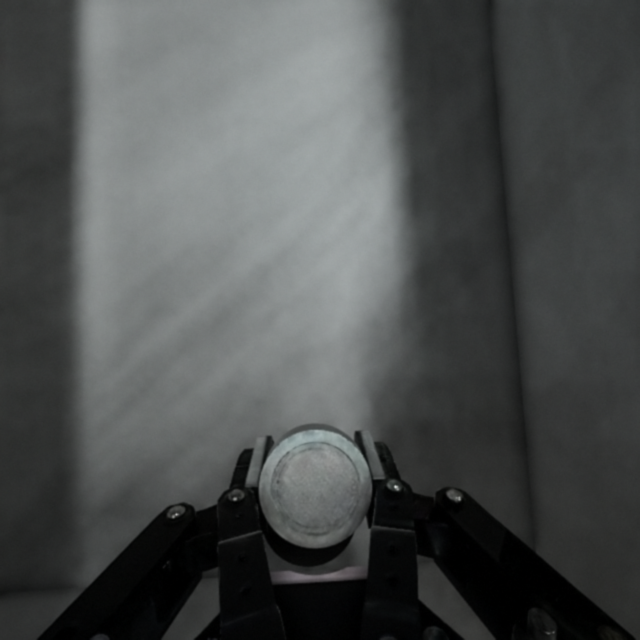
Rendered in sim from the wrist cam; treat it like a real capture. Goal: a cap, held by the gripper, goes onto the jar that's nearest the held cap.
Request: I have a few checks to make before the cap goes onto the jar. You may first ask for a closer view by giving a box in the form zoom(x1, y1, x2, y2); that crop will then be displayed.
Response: zoom(100, 260, 480, 640)
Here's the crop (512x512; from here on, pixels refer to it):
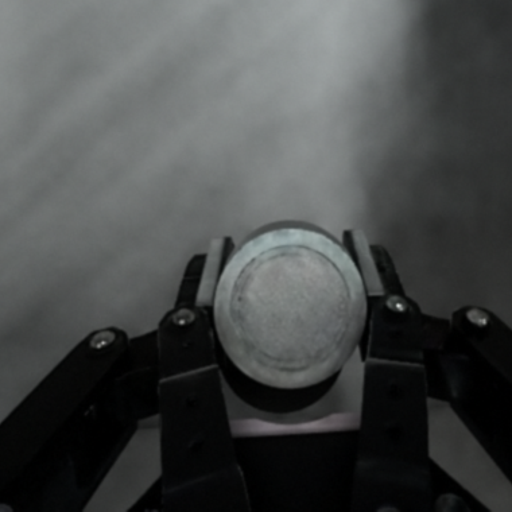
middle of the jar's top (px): [282, 345]
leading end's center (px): [289, 291]
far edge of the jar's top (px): [286, 414]
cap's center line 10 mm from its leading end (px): [290, 304]
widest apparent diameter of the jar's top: 136 px
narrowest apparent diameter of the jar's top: 128 px
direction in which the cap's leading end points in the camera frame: [-0.03, 0.09, 1.00]
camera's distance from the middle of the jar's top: 17.5 cm
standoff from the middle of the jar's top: 13.4 mm
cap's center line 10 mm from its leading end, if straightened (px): [291, 304]
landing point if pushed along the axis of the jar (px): [288, 277]
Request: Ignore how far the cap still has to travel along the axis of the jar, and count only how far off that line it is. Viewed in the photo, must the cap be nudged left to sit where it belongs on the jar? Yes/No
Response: Yes
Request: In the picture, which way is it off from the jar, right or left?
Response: right
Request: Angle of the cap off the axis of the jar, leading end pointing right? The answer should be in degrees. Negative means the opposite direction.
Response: 1
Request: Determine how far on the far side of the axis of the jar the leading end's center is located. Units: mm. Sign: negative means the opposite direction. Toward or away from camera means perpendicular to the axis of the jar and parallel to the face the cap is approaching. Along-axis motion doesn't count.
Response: -20.4
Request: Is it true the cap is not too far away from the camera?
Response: Yes
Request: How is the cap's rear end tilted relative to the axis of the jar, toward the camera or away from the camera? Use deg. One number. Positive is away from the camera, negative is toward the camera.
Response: -1
